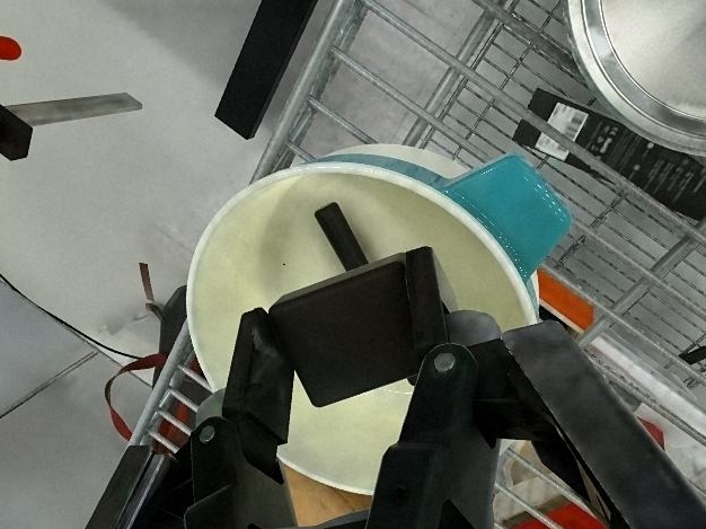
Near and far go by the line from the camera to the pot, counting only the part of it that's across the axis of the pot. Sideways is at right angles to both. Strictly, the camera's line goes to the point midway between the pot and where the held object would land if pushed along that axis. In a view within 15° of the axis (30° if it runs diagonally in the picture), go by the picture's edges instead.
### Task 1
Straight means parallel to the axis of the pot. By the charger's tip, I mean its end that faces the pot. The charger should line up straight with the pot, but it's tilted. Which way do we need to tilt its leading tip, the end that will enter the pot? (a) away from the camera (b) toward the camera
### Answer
b
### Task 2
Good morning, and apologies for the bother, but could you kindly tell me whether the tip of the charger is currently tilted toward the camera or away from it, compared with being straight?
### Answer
Away
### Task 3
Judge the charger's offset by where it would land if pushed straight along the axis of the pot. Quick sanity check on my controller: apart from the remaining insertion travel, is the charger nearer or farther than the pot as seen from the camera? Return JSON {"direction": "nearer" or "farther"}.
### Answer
{"direction": "nearer"}
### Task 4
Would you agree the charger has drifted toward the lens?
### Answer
Yes
